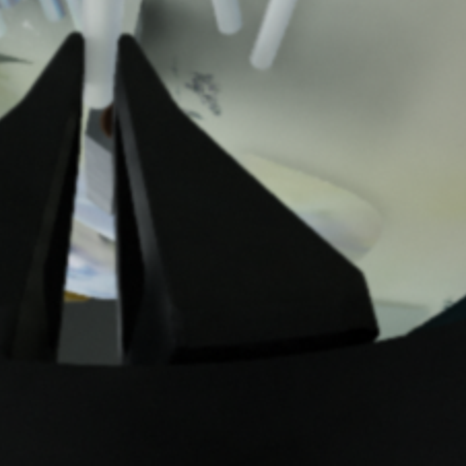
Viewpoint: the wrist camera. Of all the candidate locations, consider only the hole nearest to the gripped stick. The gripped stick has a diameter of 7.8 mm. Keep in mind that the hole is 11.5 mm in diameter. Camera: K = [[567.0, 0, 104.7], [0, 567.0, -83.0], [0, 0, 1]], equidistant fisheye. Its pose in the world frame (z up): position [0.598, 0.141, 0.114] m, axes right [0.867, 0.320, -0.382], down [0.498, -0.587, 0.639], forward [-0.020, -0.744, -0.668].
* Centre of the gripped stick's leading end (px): (97, 95)
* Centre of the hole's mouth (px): (122, 121)
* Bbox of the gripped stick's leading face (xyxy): [81, 81, 114, 109]
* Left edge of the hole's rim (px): (102, 120)
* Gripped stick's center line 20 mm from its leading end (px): (100, 50)
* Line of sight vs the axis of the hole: 25.4 deg
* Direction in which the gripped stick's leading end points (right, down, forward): [-0.04, 0.71, 0.70]
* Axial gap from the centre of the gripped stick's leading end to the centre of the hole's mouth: 26.2 mm
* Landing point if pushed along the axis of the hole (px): (96, 138)
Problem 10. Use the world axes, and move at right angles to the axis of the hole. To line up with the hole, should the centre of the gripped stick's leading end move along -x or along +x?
+x
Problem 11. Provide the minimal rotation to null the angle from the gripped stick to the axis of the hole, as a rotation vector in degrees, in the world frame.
[0, 0, 1]
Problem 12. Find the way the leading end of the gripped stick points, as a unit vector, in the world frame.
[0.31, -0.95, 0.00]
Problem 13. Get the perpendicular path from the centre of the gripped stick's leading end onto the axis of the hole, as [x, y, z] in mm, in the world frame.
[4.3, 1.5, -7.7]
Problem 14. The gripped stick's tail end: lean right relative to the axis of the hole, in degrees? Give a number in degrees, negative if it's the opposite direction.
0.9
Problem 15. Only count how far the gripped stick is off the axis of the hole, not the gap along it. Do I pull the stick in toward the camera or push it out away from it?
Push it out away from the camera, 5.9 mm.
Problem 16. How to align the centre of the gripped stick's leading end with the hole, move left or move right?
Right
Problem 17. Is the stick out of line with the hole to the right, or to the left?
left
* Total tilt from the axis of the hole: 0.9 deg
